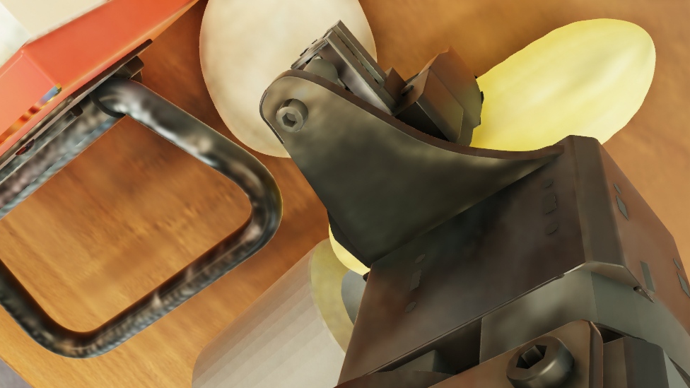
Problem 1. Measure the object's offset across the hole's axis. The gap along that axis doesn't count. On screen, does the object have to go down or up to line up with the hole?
Down

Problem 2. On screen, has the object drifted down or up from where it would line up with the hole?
Up

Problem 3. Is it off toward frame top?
Yes

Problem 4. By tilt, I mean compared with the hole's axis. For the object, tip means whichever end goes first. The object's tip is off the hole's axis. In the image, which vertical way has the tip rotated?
Up
